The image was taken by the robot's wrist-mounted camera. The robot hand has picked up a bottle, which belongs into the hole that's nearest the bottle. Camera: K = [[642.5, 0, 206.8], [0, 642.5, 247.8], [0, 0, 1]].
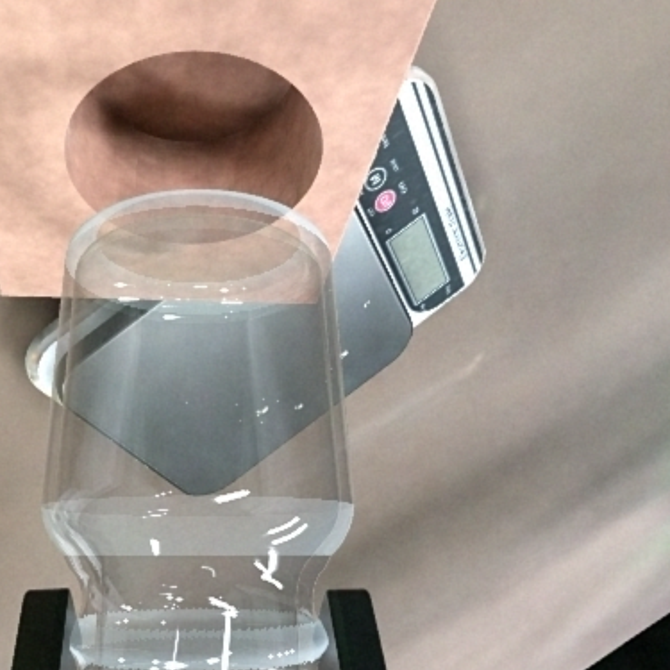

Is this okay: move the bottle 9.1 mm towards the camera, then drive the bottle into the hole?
No. Tilt the bottle's back end 14° towards the camera, pivoting on its leading end. Then make that move, and guide it straight in.
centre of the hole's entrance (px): (194, 162)
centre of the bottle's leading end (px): (199, 244)
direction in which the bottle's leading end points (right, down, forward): [0.00, -0.90, 0.43]
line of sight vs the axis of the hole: 43°
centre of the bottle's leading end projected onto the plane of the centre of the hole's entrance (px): (197, 191)
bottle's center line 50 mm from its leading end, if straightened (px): (206, 475)
